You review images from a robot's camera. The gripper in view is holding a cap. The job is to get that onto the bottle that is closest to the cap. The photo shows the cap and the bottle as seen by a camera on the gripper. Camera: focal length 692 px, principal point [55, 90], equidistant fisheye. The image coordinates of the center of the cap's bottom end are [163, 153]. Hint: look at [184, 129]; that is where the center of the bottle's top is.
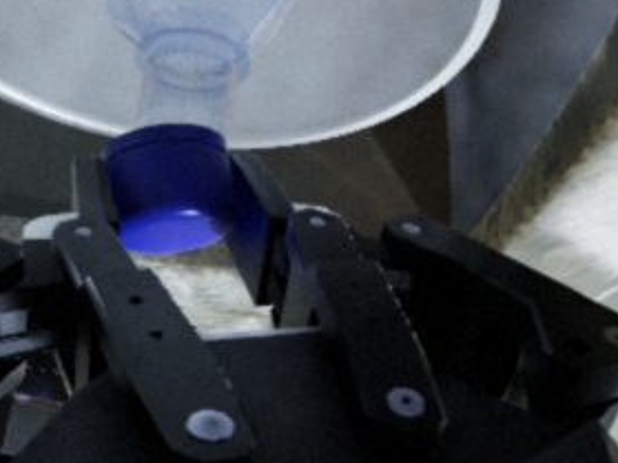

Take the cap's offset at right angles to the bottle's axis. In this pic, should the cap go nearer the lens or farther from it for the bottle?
Farther
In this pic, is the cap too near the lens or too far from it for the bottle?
Too near
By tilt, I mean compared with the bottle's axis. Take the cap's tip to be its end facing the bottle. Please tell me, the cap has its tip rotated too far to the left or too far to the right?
Too far to the left.
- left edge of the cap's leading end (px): [100, 157]
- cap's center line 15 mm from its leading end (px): [169, 209]
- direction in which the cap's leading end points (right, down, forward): [-0.03, -0.86, 0.51]
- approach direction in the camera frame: [0.19, -0.87, 0.46]
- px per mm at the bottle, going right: 3.8
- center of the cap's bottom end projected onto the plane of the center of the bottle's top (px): [168, 119]
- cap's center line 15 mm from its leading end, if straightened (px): [155, 210]
